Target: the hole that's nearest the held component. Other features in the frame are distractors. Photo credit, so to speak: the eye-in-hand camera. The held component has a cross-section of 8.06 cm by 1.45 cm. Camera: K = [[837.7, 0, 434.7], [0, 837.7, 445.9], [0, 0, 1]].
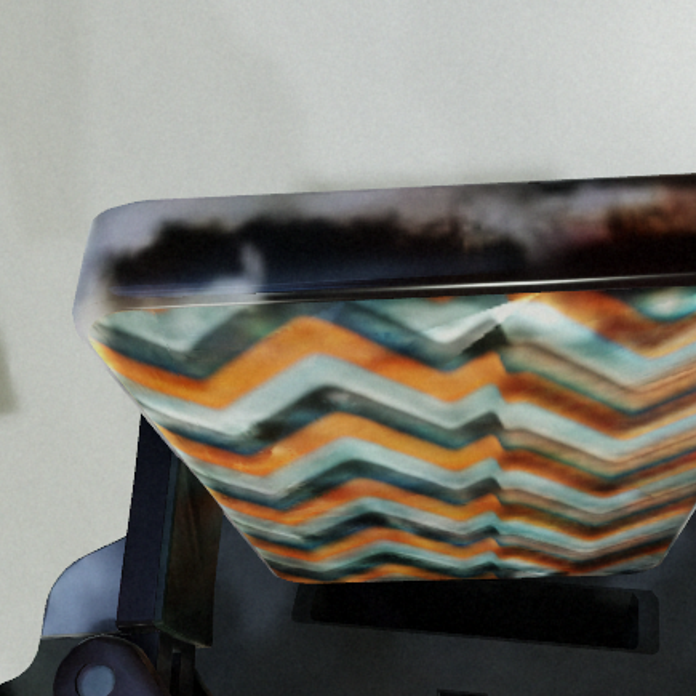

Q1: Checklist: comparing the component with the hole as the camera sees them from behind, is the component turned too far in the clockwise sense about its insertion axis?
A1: No
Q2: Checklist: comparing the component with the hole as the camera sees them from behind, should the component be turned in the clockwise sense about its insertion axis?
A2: Yes
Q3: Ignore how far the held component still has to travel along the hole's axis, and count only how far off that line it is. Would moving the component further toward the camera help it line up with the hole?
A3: No
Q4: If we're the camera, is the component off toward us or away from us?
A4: toward us
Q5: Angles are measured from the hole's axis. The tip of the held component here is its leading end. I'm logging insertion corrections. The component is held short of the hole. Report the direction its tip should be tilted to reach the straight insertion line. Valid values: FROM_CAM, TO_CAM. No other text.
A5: TO_CAM
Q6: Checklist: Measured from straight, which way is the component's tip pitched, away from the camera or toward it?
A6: The tip is pitched 12° away from the camera.
